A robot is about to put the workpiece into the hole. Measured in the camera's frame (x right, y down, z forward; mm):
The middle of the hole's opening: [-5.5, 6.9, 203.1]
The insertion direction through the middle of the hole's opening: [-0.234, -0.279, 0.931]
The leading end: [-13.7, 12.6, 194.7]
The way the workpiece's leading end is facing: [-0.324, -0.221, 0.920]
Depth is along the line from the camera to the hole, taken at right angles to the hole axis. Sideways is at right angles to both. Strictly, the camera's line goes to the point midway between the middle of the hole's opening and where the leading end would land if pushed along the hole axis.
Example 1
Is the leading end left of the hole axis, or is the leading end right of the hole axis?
left
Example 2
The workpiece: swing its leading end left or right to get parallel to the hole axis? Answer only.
right
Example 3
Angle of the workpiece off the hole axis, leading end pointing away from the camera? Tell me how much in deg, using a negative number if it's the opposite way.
0
